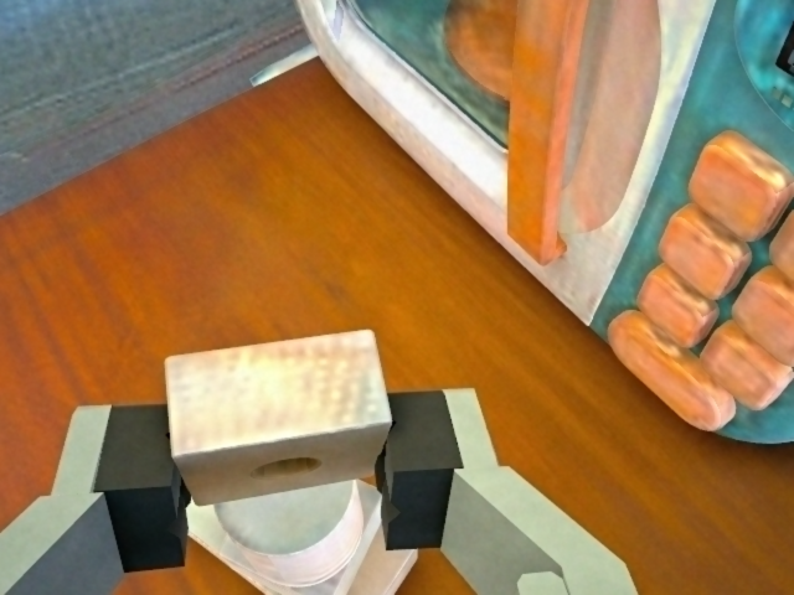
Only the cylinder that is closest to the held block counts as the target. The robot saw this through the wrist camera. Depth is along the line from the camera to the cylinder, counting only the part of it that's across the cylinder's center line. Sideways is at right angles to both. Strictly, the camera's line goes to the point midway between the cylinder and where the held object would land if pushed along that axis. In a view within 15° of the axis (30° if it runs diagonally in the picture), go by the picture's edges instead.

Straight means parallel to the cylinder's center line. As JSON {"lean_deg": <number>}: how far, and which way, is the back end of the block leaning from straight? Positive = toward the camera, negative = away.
{"lean_deg": 7.2}
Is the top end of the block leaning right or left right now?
Right
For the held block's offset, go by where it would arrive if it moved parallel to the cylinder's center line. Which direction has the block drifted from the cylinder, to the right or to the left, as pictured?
It has drifted to the right.
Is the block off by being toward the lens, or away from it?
Toward the lens, 5.1 mm.
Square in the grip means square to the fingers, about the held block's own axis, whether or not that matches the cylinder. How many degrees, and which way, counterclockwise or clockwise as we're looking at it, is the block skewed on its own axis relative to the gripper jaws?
6.2 degrees counterclockwise
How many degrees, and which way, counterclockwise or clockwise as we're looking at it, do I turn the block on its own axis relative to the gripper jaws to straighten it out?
6.2 degrees clockwise
